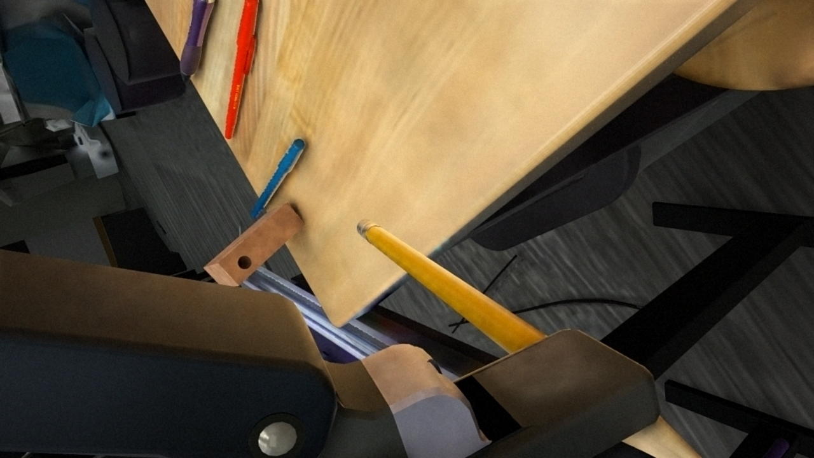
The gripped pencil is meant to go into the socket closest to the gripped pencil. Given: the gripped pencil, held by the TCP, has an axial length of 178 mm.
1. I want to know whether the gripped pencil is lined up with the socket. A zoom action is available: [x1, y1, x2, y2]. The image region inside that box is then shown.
[140, 130, 420, 410]
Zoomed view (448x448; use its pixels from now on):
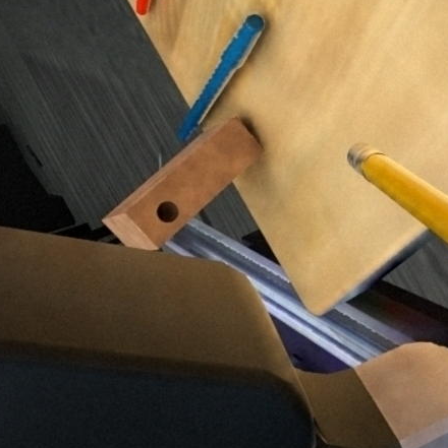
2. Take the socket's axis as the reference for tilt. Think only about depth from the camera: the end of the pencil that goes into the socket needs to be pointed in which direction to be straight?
Toward the camera
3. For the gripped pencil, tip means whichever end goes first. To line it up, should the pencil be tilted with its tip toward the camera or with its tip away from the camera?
Tilt it 16° with its tip toward the camera.
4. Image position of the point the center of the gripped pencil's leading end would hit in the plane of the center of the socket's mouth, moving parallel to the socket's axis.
(173, 208)
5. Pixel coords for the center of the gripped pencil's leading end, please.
(361, 156)
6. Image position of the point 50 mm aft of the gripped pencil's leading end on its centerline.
(422, 200)
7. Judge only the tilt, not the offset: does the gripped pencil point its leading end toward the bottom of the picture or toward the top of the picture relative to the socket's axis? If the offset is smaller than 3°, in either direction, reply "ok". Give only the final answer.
Up
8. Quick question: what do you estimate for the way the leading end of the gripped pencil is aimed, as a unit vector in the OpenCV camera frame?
[-0.33, -0.19, 0.93]
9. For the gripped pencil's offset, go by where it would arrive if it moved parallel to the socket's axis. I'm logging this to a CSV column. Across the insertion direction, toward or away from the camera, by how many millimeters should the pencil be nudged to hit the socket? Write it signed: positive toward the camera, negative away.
3.0
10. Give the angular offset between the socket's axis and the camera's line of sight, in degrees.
15°
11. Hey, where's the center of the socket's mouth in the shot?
(167, 212)
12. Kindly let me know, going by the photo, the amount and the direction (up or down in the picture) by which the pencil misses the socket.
Up, 1.0 mm
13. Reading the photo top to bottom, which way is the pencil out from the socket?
Toward the top
